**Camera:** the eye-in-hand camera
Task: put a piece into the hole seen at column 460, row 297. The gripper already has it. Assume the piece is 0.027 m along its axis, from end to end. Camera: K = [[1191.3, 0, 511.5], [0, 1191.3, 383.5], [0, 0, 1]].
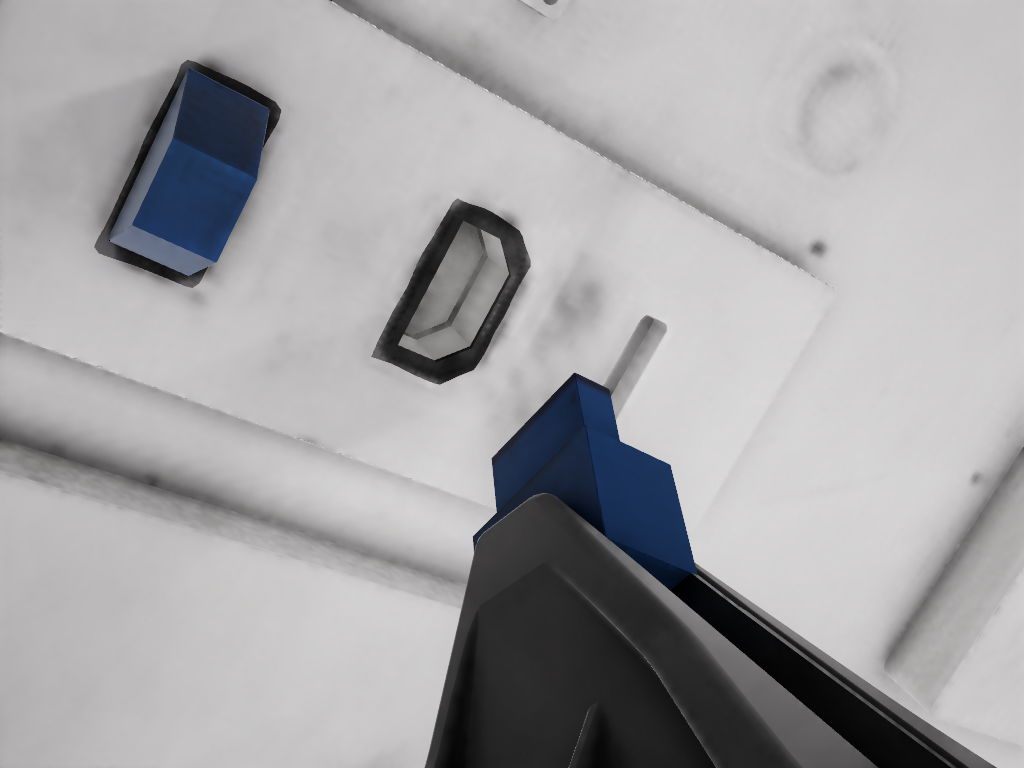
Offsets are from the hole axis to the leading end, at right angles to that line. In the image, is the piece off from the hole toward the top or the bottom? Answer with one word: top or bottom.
bottom
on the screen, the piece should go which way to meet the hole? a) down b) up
b
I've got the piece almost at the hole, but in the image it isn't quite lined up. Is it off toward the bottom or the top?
bottom
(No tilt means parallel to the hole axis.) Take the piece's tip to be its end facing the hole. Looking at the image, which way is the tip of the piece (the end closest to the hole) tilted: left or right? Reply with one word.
right
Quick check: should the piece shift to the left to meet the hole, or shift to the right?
It should shift to the left.
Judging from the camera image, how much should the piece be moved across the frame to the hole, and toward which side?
4.6 mm toward the left
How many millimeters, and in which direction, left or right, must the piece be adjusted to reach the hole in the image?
4.6 mm, left
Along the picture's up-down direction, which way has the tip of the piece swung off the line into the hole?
Upward
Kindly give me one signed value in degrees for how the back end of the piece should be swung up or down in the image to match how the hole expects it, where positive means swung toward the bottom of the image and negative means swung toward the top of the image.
-19°
